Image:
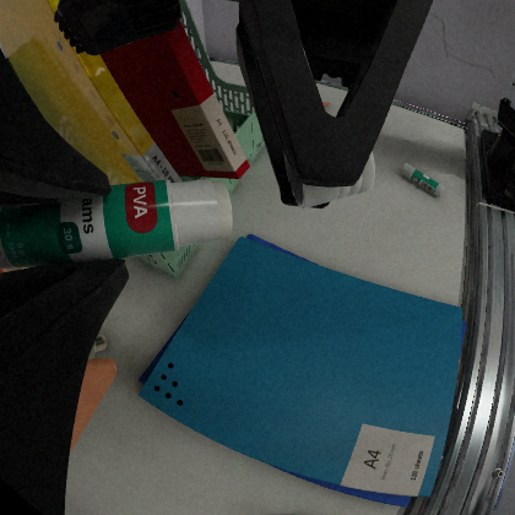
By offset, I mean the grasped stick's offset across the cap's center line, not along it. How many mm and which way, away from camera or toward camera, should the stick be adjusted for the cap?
6 mm toward the camera.
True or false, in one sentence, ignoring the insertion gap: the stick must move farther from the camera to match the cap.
False, it must not move farther from the camera.
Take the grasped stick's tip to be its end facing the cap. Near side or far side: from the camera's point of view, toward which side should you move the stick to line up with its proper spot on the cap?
Near side
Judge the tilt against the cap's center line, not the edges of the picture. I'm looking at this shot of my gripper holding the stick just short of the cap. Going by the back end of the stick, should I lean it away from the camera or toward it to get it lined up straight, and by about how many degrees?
Away from the camera, 15°
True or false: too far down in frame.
True
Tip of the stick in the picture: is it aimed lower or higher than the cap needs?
lower
